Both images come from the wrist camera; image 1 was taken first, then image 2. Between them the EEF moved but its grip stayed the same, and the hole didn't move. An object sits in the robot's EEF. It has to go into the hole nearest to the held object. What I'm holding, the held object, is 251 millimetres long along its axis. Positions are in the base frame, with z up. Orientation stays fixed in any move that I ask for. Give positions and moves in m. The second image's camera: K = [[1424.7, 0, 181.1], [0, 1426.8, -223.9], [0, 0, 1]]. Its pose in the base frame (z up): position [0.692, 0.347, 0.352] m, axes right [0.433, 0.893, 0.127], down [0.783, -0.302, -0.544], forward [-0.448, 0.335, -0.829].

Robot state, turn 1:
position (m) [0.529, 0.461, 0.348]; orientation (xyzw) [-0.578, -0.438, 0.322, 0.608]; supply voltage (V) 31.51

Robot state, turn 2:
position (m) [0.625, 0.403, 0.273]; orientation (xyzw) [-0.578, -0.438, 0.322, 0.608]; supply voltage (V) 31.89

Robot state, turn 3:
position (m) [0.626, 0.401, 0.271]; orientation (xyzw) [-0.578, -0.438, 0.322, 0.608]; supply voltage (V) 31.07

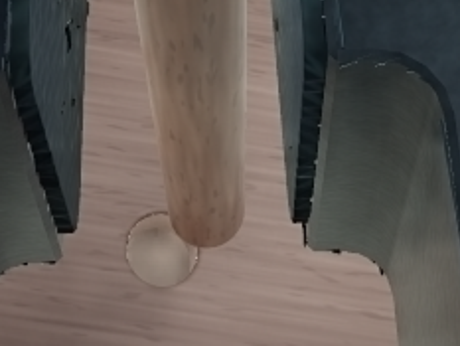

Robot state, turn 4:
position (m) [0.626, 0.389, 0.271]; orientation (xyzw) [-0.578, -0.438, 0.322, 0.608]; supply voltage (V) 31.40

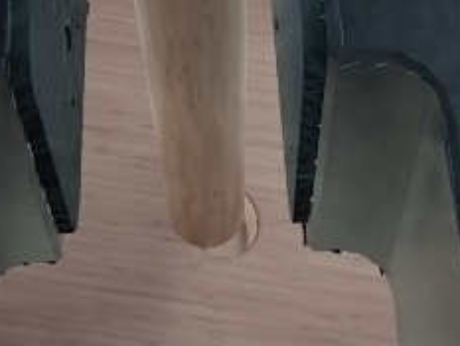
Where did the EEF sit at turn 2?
[0.625, 0.403, 0.273]

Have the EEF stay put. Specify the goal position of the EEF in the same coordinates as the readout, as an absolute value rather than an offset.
[0.626, 0.389, 0.271]
